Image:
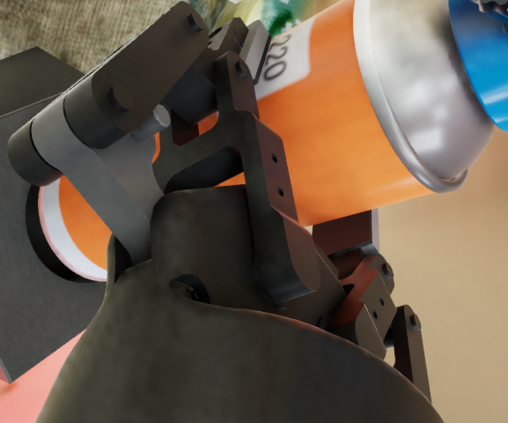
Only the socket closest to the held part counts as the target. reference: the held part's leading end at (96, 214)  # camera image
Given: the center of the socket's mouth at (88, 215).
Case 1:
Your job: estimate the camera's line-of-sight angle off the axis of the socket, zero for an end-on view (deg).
31.9°
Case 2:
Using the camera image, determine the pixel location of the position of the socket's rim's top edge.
(85, 147)
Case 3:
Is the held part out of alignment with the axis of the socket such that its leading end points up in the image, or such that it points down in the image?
Down
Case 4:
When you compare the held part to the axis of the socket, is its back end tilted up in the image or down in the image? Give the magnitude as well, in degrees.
Up, 12.7°
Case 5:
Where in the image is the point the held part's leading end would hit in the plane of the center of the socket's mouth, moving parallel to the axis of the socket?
(88, 214)
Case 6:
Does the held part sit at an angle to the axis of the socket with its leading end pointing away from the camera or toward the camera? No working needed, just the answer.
Toward
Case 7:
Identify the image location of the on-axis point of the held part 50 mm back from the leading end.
(166, 186)
